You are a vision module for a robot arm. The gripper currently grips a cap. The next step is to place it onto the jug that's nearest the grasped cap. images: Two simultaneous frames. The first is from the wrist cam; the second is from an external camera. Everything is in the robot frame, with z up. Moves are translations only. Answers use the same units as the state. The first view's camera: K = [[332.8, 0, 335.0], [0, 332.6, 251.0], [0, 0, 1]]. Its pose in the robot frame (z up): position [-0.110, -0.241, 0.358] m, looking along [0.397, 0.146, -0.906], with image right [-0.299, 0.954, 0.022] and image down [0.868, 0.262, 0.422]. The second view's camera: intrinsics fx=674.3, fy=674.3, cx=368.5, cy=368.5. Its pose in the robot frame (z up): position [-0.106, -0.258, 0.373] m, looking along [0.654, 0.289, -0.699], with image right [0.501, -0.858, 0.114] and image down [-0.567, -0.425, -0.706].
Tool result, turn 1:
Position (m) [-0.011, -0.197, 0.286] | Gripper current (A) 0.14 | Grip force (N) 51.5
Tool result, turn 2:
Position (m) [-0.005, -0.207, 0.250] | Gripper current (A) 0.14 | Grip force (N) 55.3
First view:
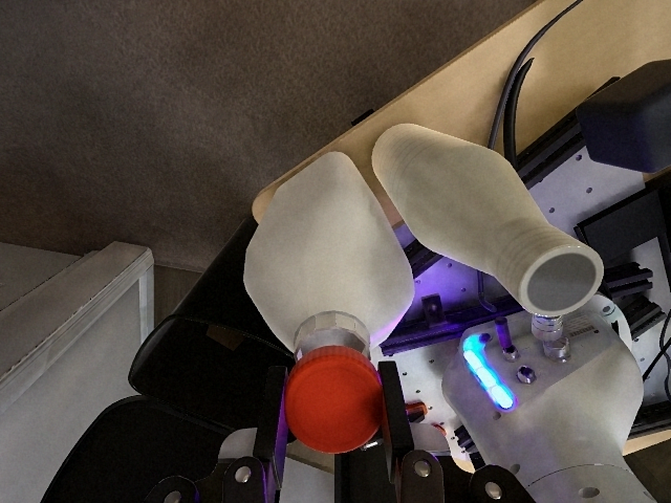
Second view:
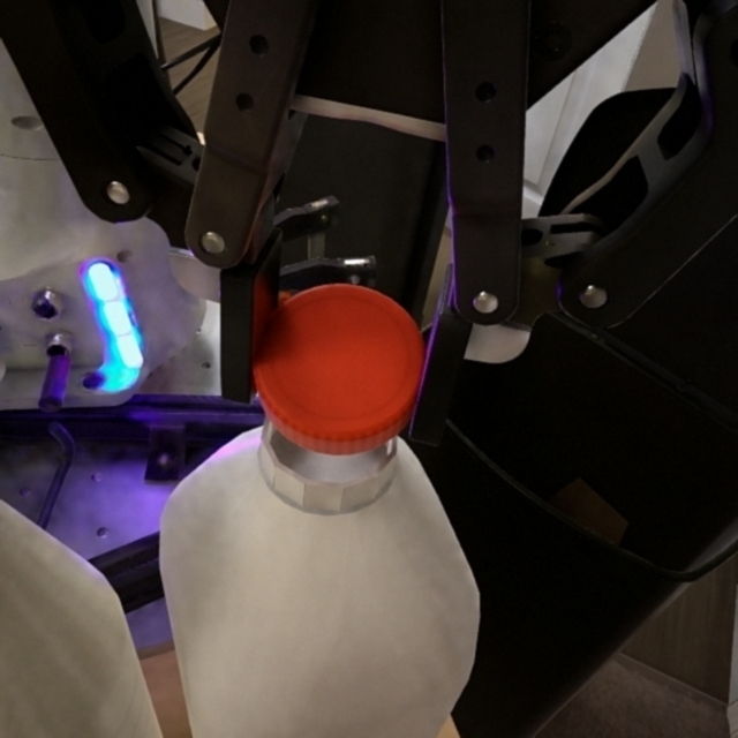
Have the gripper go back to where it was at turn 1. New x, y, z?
[-0.011, -0.197, 0.286]

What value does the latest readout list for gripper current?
0.14 A

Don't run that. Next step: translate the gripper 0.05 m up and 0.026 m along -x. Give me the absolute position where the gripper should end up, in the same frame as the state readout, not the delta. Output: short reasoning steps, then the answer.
Now at [-0.005, -0.207, 0.250]
Move by [-0.026, 0.000, 0.050]
x: -0.005 - 0.026 = -0.031
y: -0.207 + 0.000 = -0.207
z: 0.250 + 0.050 = 0.300
=> [-0.031, -0.207, 0.300]

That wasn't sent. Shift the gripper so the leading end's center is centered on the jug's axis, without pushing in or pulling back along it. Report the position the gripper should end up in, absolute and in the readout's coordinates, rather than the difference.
[-0.011, -0.209, 0.250]
